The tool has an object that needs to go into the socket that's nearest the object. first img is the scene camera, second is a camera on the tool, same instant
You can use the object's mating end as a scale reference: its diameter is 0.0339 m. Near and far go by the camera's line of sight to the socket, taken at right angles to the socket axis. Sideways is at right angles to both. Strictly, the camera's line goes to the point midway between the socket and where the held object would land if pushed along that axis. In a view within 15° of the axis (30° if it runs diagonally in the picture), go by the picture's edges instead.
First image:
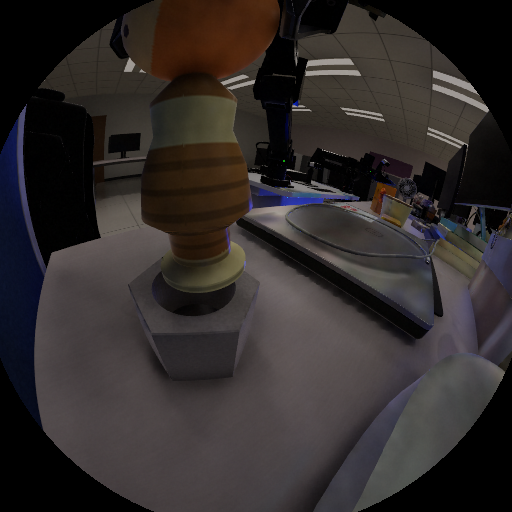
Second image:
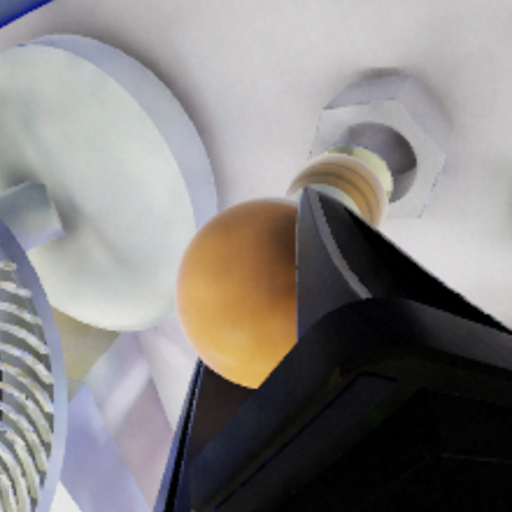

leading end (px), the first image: (203, 263)
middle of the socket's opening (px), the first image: (193, 283)
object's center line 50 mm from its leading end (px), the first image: (193, 109)
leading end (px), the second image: (351, 183)
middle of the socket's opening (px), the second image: (372, 164)
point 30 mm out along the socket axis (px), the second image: (352, 199)
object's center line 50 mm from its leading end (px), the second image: (311, 237)
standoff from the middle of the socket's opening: 0.012 m
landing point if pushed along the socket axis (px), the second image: (359, 169)
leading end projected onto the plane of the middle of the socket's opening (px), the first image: (203, 289)

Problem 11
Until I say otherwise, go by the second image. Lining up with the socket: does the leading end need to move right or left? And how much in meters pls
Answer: right, 0.003 m

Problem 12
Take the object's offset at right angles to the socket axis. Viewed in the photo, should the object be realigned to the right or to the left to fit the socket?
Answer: Right

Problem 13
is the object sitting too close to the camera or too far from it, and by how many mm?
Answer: too far from the camera, 5 mm

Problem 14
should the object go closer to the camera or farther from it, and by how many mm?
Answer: closer to the camera, 5 mm

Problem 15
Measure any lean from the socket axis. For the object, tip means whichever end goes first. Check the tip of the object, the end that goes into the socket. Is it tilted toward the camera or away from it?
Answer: Away from it

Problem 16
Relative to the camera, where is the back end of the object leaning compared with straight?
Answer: Toward the camera

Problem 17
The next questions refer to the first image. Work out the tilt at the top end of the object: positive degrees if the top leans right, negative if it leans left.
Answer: -7°
